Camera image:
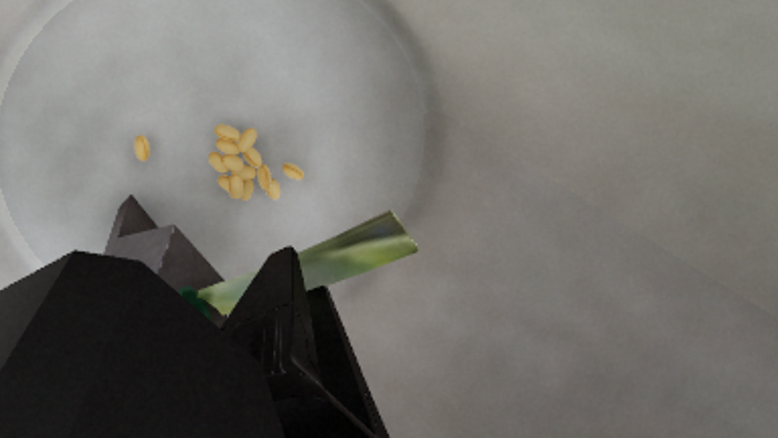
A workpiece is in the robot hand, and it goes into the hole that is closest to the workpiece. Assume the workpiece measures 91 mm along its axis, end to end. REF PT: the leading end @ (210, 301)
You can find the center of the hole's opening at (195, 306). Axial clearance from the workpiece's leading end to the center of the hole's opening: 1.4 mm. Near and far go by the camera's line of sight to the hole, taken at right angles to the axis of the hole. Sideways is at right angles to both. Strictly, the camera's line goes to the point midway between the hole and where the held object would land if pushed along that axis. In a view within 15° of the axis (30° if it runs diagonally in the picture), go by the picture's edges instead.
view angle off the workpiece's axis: 53°
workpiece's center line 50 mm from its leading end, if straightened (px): (317, 283)
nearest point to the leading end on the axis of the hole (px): (198, 305)
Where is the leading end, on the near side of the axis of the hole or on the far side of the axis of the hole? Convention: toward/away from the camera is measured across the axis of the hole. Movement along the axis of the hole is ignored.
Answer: far side
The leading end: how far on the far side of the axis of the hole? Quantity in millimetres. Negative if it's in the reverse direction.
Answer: 9.5
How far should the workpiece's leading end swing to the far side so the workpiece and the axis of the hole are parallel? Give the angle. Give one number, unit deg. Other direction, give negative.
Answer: -6
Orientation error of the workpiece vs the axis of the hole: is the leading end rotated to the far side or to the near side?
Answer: far side
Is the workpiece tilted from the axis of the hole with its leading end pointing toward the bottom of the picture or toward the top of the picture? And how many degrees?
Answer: down, 9°
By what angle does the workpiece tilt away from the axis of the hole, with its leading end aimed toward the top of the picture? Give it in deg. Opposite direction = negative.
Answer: -9
